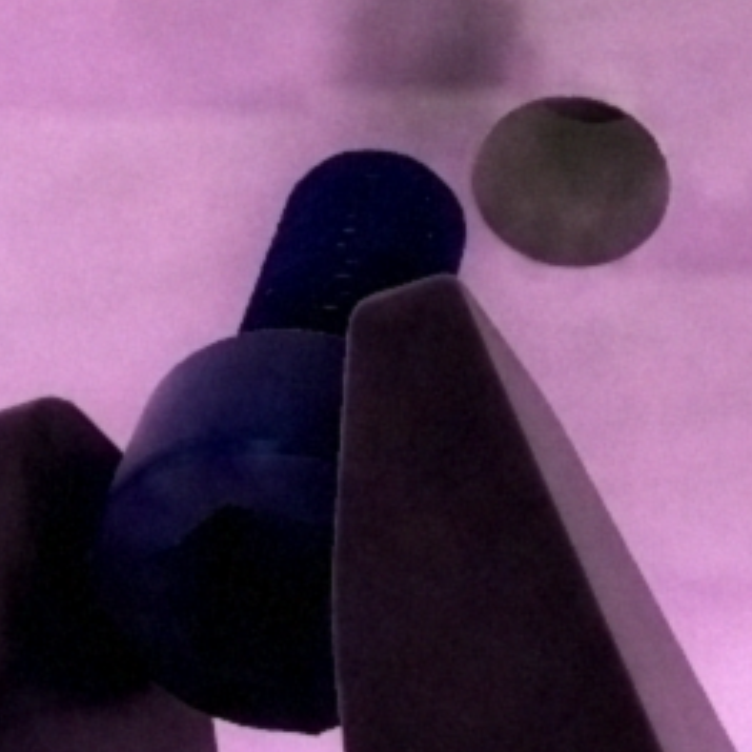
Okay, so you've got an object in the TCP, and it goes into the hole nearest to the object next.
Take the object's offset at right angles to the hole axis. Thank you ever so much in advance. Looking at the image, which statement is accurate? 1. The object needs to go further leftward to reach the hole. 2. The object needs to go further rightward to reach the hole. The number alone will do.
2
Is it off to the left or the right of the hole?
left
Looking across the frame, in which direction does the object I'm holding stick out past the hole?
To the left.
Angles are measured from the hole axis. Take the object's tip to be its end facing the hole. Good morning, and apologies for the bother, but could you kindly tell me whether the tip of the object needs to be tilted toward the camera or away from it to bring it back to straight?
Toward
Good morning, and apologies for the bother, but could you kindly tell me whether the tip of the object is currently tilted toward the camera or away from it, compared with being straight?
Away
